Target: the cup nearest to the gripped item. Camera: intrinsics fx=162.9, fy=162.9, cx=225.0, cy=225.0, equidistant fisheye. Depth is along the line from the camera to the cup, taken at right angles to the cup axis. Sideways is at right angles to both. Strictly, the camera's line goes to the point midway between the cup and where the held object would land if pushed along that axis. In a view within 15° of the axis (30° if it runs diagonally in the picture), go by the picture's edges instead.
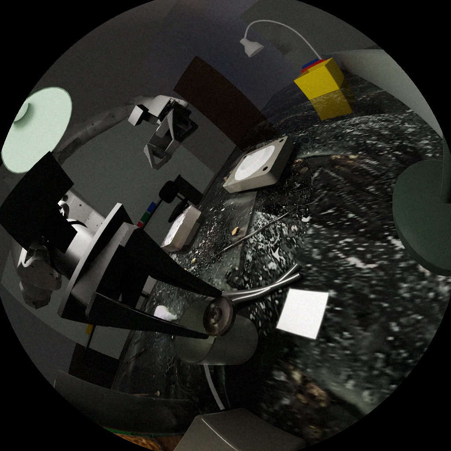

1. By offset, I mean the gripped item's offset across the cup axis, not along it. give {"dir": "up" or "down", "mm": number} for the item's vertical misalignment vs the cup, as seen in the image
{"dir": "up", "mm": 17}
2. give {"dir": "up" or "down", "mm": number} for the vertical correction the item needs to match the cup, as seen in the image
{"dir": "down", "mm": 17}
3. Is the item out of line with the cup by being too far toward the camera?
Yes
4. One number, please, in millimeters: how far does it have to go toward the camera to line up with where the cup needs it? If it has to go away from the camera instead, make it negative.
-29 mm
